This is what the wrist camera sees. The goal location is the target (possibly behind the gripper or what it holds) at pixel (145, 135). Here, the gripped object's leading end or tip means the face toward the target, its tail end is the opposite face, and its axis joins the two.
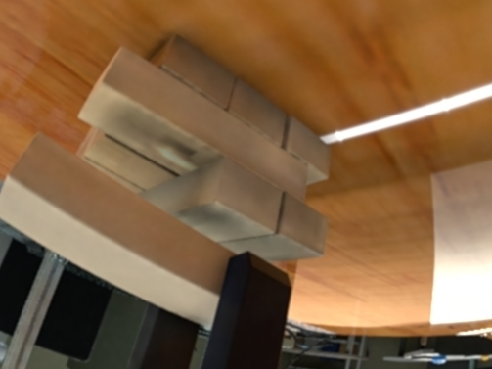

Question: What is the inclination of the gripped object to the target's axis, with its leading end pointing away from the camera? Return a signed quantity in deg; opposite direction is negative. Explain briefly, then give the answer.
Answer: If it were straight, the gripped object would be seen about 75° from end-on
It's seen about 60° from end-on
Its tail end leans 75 - 60 = 15° toward the camera, so its leading end points away from the camera
=> +15
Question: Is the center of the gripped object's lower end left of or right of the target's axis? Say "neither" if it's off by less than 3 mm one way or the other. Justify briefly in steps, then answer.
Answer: Leading end at (145, 228), target at (145, 135)
Gap along the axis ≈ 24.9 mm
Pushed straight on, it lands at (172, 152)
Its miss has a component of 30.6 px right
Scale that way ≈ 3.36 px/mm
Offset = 30.6 / 3.36 = 9.1 mm
=> Right
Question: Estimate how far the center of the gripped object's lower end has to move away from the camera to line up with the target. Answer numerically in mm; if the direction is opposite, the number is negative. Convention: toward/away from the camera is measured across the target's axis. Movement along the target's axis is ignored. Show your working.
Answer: Leading end at (145, 228), target at (145, 135)
Gap along the axis ≈ 24.9 mm
Pushed straight on, it lands at (172, 152)
Its miss has a component of 6.6 px away from the camera
Scale that way ≈ 1.6 px/mm
Offset = 6.6 / 1.6 = 4.1 mm
=> -4.1
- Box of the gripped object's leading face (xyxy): [17, 128, 272, 289]
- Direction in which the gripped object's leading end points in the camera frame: [0.22, -0.65, 0.73]
